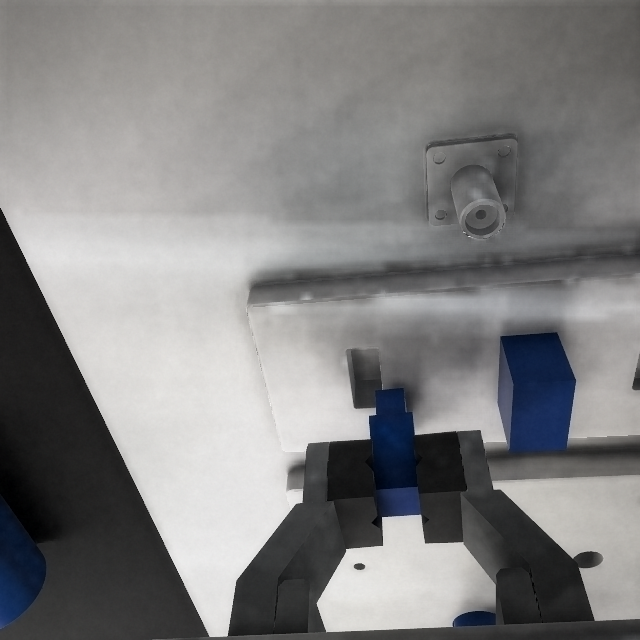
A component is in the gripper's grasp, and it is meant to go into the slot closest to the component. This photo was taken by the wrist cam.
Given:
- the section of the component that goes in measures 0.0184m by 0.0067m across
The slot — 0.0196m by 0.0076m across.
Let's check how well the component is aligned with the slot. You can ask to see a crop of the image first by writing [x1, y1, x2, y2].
[290, 300, 570, 580]
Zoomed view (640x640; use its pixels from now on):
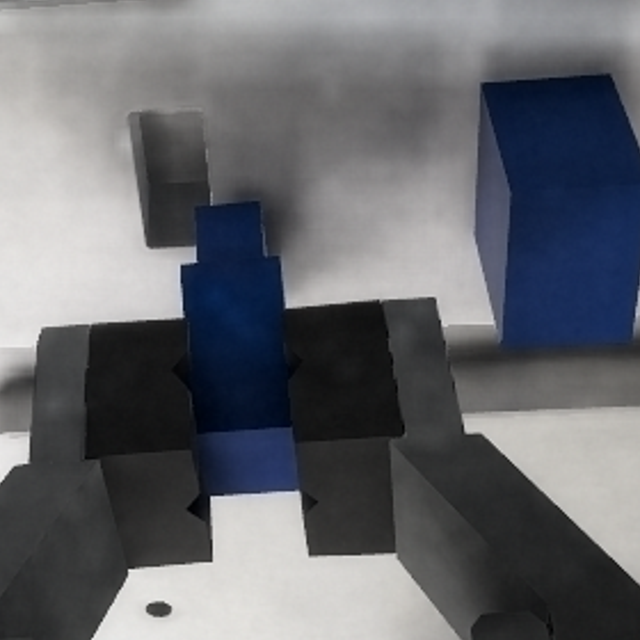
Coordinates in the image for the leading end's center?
[236, 265]
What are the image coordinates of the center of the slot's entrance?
[173, 181]
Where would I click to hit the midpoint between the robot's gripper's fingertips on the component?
[240, 342]
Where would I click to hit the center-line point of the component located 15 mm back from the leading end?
[243, 376]
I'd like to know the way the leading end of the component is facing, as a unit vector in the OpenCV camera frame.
[0.04, -0.61, 0.79]
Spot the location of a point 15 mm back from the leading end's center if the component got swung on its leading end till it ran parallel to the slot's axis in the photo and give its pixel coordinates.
[242, 375]
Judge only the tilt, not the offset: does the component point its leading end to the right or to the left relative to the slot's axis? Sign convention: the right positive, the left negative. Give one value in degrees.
-0.5
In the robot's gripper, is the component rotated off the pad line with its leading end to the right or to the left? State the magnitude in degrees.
right, 0.1°
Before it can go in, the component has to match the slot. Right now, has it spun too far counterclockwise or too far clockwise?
counterclockwise
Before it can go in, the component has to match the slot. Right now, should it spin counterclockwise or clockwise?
clockwise
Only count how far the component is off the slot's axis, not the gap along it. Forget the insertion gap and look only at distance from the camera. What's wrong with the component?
Too far from the camera.
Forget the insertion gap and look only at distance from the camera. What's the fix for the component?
Move it toward the camera.
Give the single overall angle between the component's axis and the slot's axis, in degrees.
0.7°
